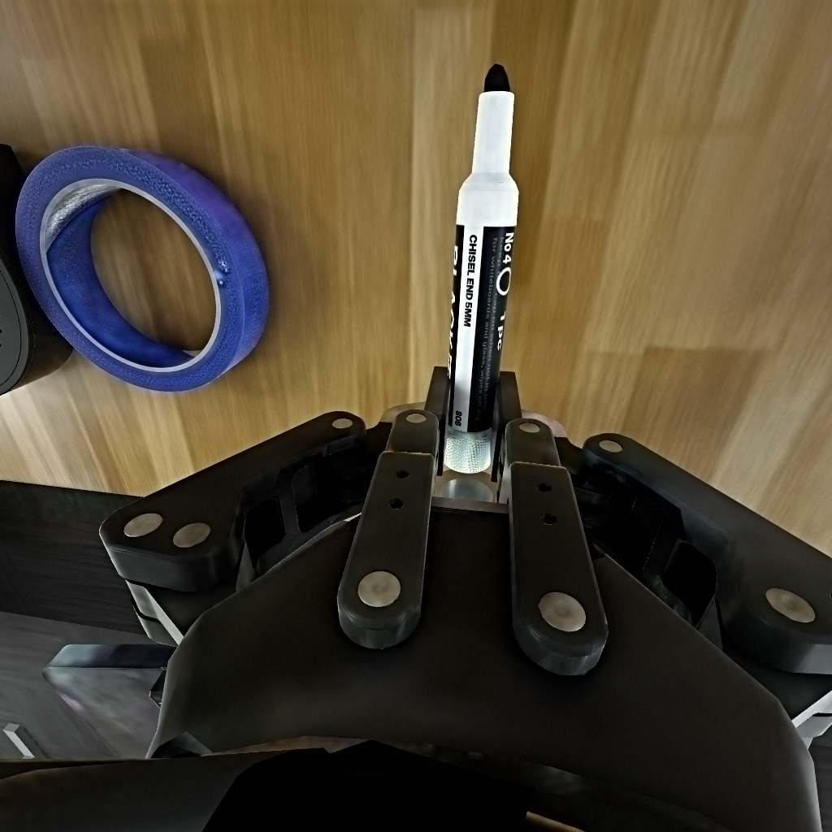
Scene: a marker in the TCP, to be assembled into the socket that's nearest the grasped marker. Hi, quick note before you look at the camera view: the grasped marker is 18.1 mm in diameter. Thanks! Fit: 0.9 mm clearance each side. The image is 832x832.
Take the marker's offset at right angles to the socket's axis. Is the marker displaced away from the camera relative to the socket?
Yes
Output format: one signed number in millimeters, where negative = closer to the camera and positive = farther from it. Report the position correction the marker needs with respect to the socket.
-6.5
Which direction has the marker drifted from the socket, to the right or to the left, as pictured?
It has drifted to the left.
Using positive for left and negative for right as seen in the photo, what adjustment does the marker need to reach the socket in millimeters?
-0.7 mm
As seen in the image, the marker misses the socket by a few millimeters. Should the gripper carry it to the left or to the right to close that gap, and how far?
To the right, 0.7 mm
